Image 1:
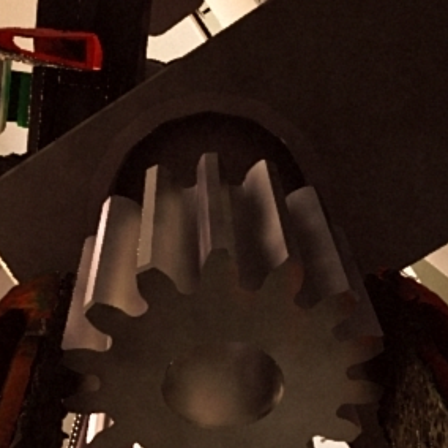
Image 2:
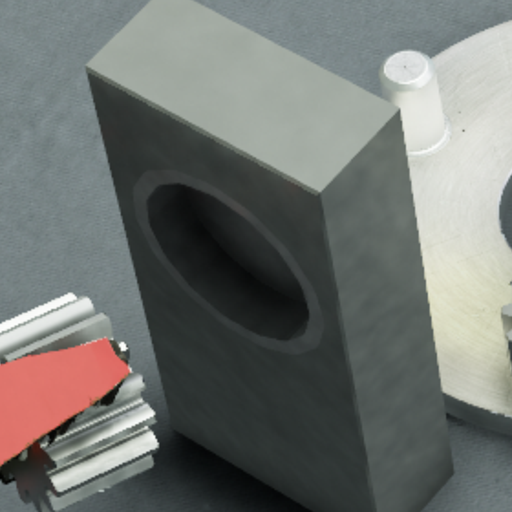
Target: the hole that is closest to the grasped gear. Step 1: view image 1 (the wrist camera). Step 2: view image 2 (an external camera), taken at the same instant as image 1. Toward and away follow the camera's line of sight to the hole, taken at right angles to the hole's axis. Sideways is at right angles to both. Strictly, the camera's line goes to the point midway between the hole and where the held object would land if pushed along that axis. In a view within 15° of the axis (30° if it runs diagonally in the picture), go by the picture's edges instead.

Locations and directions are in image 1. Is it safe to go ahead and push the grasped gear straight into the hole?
Not yet. Tilt the grasped gear's tail end 21 deg up in the image, pivoting on its leading end. Then guide it straight in.
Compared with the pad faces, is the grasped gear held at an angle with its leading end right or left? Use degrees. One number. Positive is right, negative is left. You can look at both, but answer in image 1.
+1
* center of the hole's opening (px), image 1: x=210, y=218
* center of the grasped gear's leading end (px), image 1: x=214, y=270
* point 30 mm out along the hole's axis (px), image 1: x=211, y=251
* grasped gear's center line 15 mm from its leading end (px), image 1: x=219, y=333
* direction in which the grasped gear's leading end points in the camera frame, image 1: [-0.01, -0.52, 0.86]
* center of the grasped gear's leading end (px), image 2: x=109, y=381
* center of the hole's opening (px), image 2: x=227, y=262
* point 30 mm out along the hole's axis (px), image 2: x=141, y=352
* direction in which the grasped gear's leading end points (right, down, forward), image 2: [0.85, -0.37, 0.37]
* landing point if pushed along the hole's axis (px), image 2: x=224, y=261
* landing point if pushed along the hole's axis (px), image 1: x=212, y=221
